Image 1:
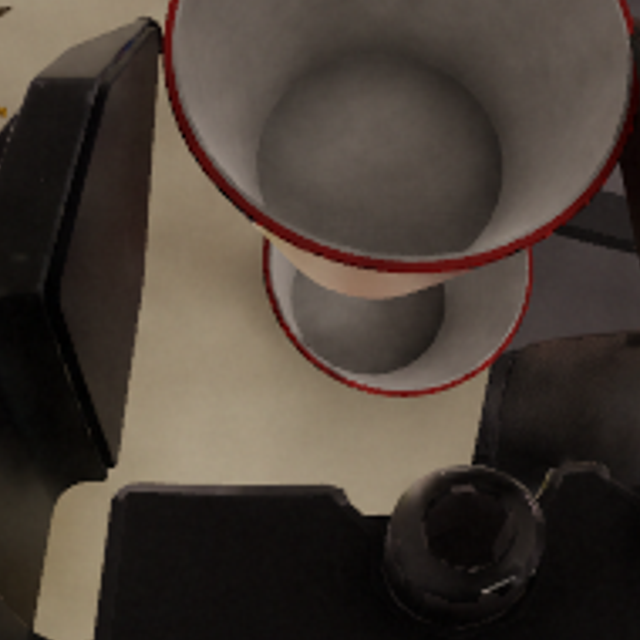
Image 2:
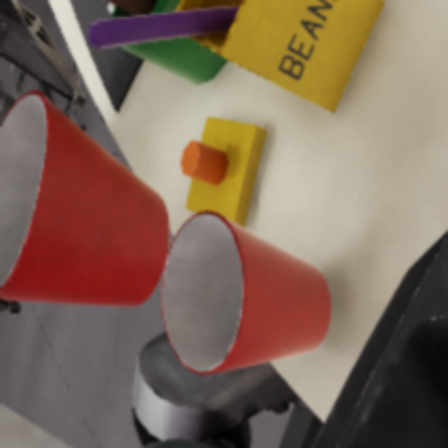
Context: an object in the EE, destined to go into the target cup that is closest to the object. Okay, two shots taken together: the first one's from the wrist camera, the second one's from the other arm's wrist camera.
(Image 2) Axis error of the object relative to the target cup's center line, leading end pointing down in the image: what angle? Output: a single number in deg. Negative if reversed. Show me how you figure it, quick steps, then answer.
Leading end at [139, 247]
30 mm back along its center line: [61, 216]
If it were straight, that would be at [57, 225]
The difference has a component of 10.2 px up in the image
At about 3.76 px/mm, that's 10.2 / 3.76 = 2.7 mm
Its tail end leans asin(2.7 / 30) = 5° that way, so its leading end points down in the image
Final answer: 5
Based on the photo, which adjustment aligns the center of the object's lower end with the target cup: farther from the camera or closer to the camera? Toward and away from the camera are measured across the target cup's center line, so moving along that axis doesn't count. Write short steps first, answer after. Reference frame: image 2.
Image 2: leading end at [139, 247], target cup at [199, 291]
Image 1: leading end at [374, 193], target cup at [402, 259]
Let g be the gap along the axis, d the offset away from image 2's camera, and s the offset downward in image 2
s ≈ -9.7 mm
In image 2 it looks 21.3 mm out along the axis: 0.83 g + 0.56 d + 0.01 s = 21.3
In image 1 it looks -10.3 mm across the axis (right is positive): 0.82 d + 0.57 s = -10.3
Solving: g = 29.7 mm, d = -5.8 mm
Final answer: farther
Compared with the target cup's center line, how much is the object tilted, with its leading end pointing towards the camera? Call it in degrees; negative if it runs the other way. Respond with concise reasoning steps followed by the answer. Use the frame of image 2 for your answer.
Leading end at [139, 247]
30 mm back along its center line: [61, 216]
If it were straight, that would be at [57, 225]
The difference has a component of 1.8 px closer to the camera
At about 1.21 px/mm, that's 1.8 / 1.21 = 1.5 mm
Its tail end leans asin(1.5 / 30) = 3° that way, so its leading end points farther from the camera
Final answer: -3
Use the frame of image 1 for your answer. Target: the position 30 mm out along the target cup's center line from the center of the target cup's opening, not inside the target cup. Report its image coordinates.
[440, 212]
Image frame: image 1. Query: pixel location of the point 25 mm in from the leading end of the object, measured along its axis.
[388, 128]
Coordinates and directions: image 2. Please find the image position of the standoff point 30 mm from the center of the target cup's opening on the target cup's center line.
[127, 278]
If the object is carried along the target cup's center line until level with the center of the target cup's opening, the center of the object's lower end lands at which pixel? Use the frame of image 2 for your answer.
[211, 264]
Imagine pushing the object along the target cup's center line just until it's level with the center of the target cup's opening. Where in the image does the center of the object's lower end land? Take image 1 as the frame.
[346, 243]
